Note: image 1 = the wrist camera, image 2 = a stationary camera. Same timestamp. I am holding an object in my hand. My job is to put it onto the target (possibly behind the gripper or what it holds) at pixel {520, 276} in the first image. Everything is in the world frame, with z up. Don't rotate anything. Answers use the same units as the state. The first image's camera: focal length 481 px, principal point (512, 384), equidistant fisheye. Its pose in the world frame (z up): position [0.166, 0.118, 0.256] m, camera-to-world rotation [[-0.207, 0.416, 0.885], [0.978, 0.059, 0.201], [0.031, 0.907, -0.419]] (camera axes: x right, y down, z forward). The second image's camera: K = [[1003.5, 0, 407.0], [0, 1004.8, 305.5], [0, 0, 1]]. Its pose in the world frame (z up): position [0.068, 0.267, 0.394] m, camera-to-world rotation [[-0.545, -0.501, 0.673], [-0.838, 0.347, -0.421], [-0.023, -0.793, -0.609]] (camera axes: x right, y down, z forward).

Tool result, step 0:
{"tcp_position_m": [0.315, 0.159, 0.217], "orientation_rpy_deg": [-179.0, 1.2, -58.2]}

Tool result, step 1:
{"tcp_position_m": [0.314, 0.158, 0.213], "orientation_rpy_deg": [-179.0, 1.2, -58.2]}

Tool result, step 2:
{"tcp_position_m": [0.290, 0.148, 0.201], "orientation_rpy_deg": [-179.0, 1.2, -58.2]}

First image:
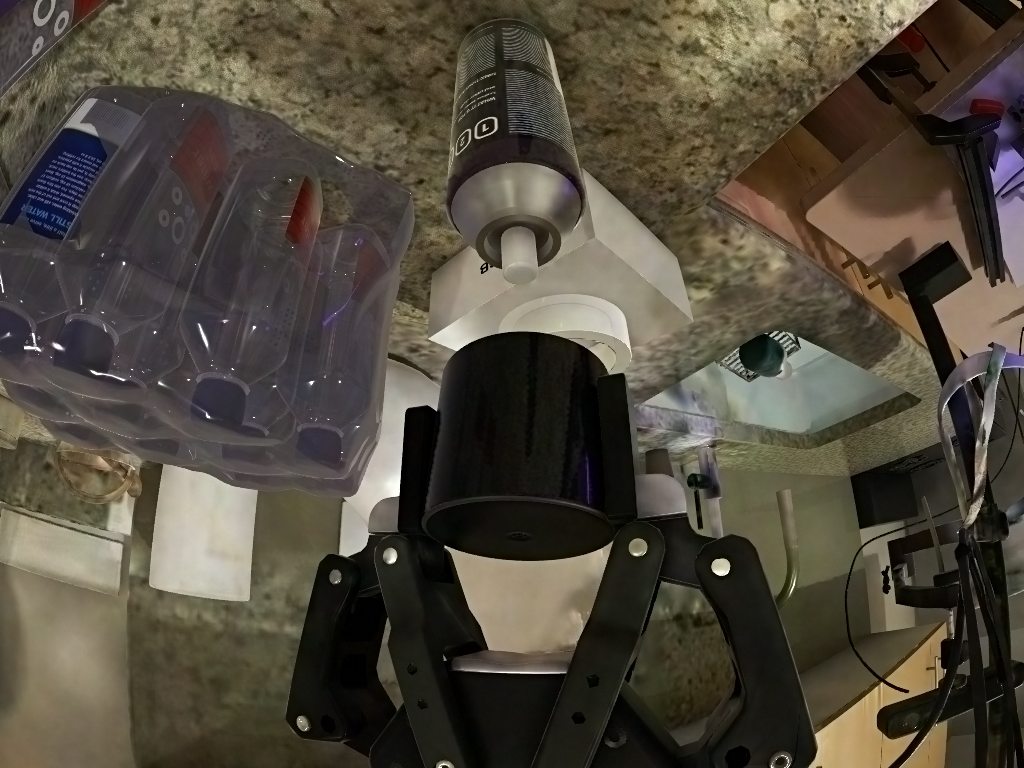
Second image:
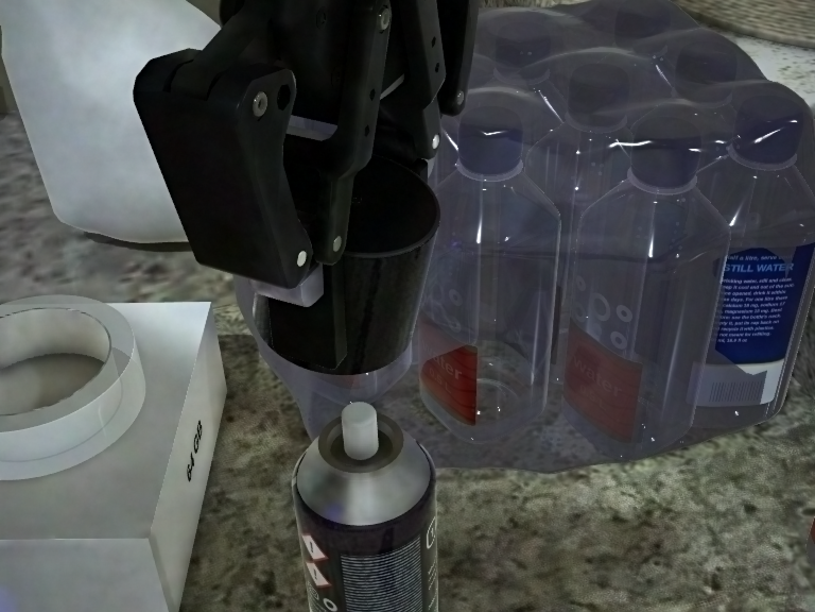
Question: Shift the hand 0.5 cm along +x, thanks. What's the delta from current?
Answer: [0.005, 0.000, 0.000]
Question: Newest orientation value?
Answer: [-179.0, 1.2, -58.2]
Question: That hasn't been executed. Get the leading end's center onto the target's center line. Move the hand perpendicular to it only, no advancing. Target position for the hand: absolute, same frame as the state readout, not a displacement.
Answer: [0.282, 0.146, 0.201]
